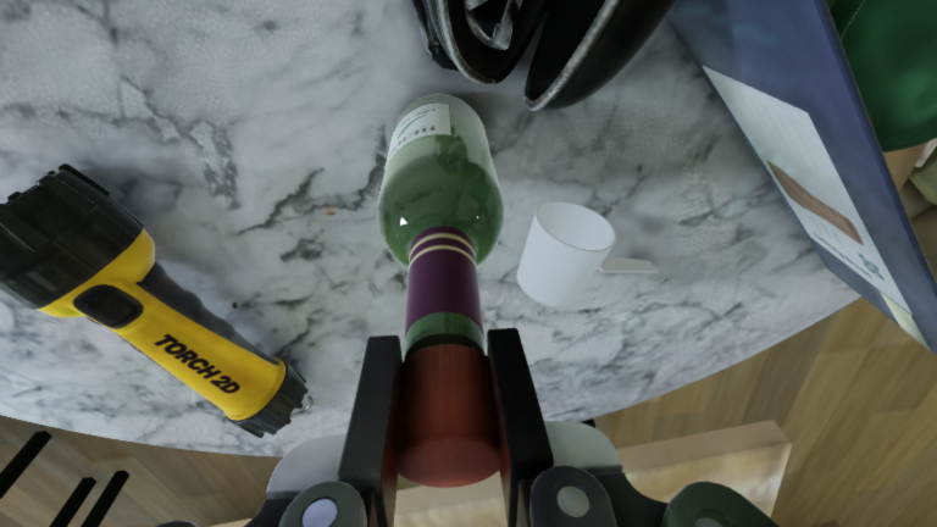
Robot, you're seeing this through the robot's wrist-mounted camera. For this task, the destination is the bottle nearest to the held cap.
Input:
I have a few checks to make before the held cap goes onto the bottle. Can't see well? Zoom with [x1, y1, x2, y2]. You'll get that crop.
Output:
[390, 310, 580, 500]
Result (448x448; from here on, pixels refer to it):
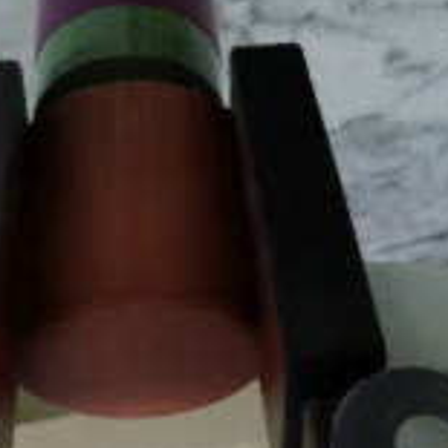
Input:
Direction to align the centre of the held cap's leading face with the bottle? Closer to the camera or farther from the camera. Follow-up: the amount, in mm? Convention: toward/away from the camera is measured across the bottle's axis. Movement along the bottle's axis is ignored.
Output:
0.2 mm farther
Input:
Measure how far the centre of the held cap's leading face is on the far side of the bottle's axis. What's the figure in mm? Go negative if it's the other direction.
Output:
-0.2
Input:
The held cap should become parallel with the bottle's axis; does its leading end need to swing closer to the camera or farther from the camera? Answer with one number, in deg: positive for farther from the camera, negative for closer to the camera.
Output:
4
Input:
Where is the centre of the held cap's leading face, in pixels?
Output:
[133, 154]
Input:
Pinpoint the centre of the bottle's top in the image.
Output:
[129, 124]
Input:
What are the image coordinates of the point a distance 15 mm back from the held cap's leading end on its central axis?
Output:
[138, 290]
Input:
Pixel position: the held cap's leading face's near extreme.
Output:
[132, 78]
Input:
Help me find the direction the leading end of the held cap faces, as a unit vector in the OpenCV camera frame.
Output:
[-0.07, -0.63, 0.77]
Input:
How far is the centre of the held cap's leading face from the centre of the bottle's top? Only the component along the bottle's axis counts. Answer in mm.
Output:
4.3 mm
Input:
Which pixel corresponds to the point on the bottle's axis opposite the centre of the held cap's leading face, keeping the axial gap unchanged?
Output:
[130, 156]
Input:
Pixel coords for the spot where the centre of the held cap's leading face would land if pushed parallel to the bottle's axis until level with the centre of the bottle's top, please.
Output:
[133, 123]
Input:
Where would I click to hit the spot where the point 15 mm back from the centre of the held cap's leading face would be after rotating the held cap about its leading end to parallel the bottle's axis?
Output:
[137, 284]
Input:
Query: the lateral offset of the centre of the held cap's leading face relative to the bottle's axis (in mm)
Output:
0.4
